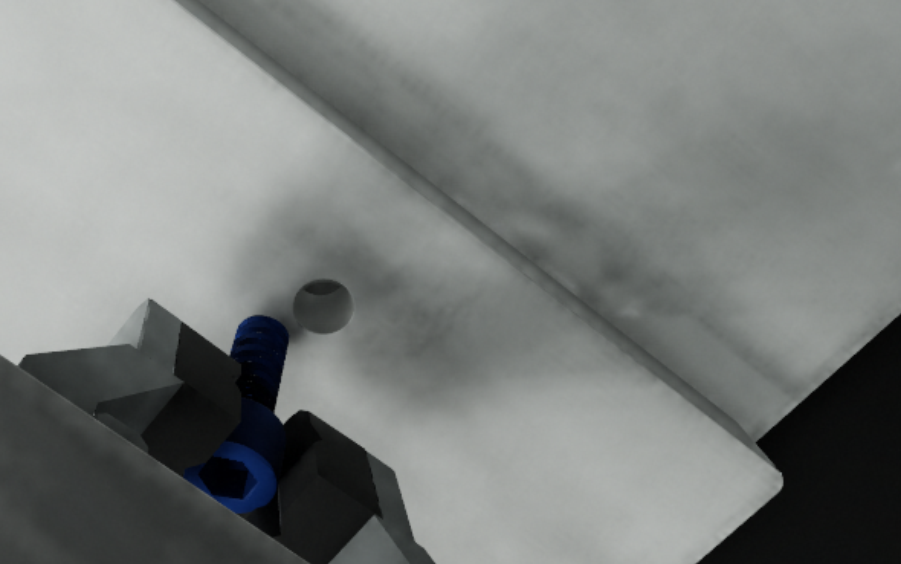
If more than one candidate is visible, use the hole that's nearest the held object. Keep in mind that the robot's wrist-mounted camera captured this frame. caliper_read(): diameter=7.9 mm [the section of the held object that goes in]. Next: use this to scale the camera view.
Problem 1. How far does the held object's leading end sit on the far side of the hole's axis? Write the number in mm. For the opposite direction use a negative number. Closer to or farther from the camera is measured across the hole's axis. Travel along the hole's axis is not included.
3

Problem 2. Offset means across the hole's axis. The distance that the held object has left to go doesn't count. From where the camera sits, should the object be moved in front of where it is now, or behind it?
in front

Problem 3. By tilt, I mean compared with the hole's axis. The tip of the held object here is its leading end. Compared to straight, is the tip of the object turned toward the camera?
Yes

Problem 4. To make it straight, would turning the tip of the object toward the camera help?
No

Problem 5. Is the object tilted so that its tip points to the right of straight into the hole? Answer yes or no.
yes

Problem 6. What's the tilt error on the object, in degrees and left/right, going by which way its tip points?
8° right
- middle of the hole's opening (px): [323, 307]
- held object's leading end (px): [263, 334]
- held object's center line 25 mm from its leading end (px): [231, 461]
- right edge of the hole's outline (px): [353, 306]
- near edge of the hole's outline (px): [323, 279]
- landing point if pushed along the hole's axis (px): [263, 327]
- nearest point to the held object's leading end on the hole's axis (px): [324, 313]
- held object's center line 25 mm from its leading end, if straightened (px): [258, 430]
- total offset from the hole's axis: 10 mm
